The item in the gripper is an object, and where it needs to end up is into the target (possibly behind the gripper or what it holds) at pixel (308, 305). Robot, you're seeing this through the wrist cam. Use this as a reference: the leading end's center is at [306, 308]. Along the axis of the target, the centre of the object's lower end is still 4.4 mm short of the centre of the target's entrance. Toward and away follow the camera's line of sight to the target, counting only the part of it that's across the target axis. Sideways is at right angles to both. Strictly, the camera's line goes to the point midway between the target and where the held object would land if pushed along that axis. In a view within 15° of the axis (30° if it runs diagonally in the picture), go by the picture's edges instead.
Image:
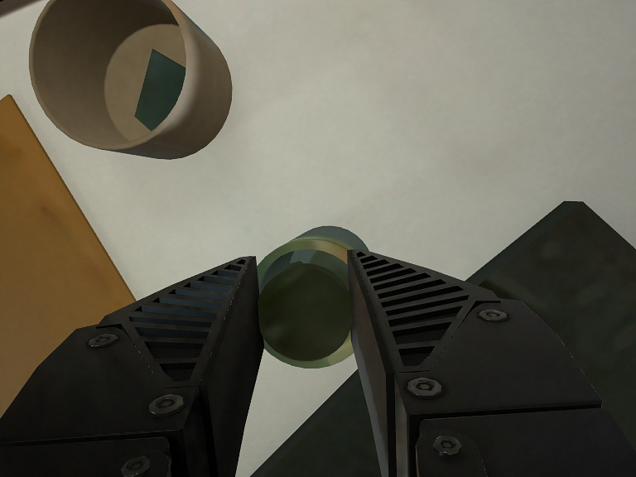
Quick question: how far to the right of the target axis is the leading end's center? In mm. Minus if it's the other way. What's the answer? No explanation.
-0.1
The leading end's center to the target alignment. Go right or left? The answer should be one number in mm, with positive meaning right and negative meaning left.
0.1
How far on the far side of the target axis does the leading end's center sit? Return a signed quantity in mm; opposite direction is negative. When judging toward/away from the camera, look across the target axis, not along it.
-0.2
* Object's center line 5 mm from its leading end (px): [304, 313]
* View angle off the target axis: 15.3 deg
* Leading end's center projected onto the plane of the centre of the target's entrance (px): [308, 304]
